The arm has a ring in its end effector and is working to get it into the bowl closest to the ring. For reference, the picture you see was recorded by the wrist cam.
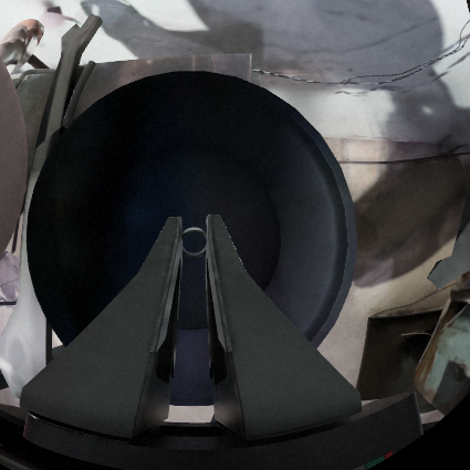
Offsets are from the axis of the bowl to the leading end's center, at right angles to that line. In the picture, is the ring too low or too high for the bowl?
It's too low in the picture.

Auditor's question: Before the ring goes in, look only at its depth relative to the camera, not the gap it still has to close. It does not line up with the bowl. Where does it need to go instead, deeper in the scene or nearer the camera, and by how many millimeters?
Deeper in the scene, 25 mm

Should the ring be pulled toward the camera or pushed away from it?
pushed

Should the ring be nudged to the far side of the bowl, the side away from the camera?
Yes

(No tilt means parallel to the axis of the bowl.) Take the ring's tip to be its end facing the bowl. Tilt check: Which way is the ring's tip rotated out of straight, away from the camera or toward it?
The tip is rotated 15° away from the camera.

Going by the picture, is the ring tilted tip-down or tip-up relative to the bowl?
tip-up
